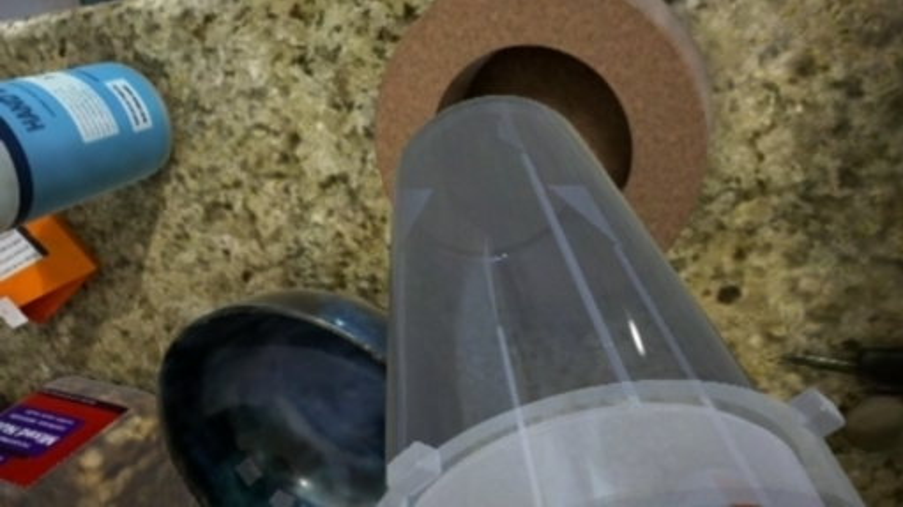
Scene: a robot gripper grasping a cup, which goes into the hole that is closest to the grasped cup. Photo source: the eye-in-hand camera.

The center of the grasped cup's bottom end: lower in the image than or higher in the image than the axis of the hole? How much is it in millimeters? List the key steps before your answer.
Leading end at (490, 182), hole at (527, 151)
Gap along the axis ≈ 25.1 mm
Pushed straight in, it lands at (509, 164)
Its miss has a component of 14.5 px down in the image
Scale that way ≈ 2.46 px/mm
Offset = 14.5 / 2.46 = 5.9 mm
Answer: 5.9 mm lower

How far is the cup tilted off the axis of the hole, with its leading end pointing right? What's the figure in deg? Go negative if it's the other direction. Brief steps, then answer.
Leading end at (490, 182)
50 mm back along its center line: (516, 270)
If it were straight, that would be at (441, 228)
The difference has a component of 68.9 px right
At about 3.09 px/mm, that's 68.9 / 3.09 = 22.3 mm
Its tail end leans asin(22.3 / 50) = 26° that way, so its leading end points left
Answer: -26

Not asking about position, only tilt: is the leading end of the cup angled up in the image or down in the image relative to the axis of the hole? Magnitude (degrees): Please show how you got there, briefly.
Leading end at (490, 182)
50 mm back along its center line: (516, 270)
If it were straight, that would be at (441, 228)
The difference has a component of 41.1 px down in the image
At about 2.96 px/mm, that's 41.1 / 2.96 = 13.9 mm
Its tail end leans asin(13.9 / 50) = 16° that way, so its leading end points up in the image
Answer: 16° up
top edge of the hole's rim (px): (531, 45)
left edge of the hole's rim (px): (431, 142)
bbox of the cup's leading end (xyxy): [393, 93, 585, 256]
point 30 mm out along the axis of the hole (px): (505, 172)
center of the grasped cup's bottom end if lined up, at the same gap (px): (509, 168)
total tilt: 32°
